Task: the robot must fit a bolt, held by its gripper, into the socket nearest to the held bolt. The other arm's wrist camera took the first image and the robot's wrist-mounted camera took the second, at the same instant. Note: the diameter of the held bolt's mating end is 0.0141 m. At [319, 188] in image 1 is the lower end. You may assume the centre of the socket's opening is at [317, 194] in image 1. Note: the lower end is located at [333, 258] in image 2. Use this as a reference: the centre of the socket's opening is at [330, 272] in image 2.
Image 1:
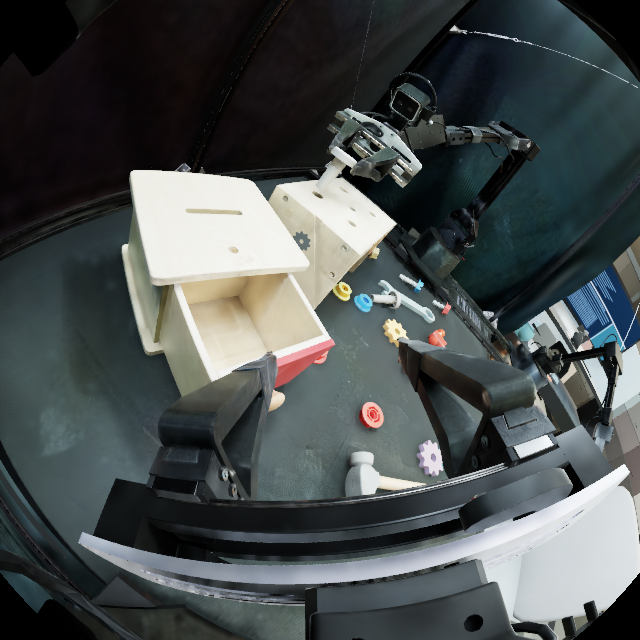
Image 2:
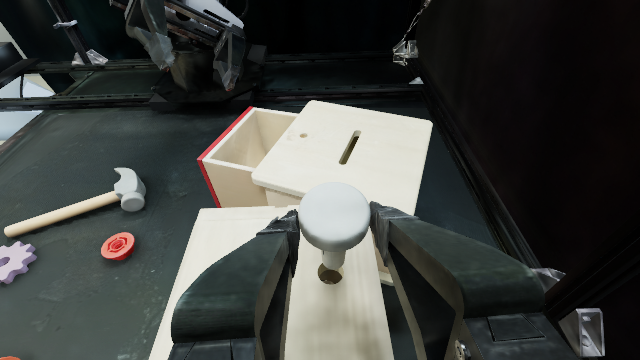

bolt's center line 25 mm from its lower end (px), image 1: [331, 172]
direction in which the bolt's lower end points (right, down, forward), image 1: [-0.58, 0.62, 0.53]
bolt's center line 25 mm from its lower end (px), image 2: [333, 239]
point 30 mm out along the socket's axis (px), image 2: [330, 244]
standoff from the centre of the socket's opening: 10 mm
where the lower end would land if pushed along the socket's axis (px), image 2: [333, 267]
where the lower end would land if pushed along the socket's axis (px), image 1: [315, 194]
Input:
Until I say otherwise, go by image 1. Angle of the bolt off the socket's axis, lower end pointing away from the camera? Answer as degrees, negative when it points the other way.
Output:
-7
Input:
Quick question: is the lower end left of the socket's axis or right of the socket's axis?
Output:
left
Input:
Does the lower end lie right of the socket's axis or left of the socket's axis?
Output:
left
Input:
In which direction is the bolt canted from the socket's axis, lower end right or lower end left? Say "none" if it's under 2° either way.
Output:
left
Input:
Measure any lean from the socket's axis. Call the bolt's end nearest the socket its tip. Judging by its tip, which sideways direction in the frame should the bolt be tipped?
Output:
Right
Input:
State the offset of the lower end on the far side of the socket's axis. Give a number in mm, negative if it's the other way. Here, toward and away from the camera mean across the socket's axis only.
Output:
-2
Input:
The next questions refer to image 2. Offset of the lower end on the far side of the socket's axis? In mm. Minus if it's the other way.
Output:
3
